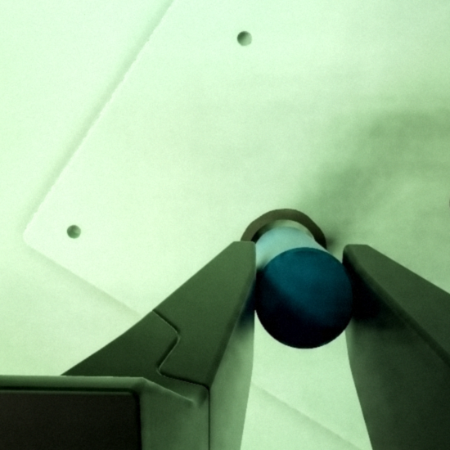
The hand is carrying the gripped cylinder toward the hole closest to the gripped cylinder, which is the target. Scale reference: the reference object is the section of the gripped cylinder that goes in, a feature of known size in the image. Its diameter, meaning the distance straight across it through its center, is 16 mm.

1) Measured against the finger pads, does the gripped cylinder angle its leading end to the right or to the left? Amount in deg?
0°

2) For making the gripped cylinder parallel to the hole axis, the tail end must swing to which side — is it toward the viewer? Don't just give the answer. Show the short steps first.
Leading end at [285, 259]
30 mm back along its center line: [295, 278]
If it were straight, that would be at [299, 312]
The difference has a component of 32.4 px toward the viewer
At about 4.95 px/mm, that's 32.4 / 4.95 = 6.5 mm
Its tail end leans asin(6.5 / 30) = 13° that way, so its leading end points away from the viewer
=> No
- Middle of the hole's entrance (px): [282, 253]
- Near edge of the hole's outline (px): [273, 220]
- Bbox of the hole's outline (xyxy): [248, 219, 317, 285]
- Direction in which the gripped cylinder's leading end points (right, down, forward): [-0.02, 0.03, 1.00]
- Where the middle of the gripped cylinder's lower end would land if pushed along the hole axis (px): [283, 253]
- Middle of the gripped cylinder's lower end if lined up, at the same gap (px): [284, 258]
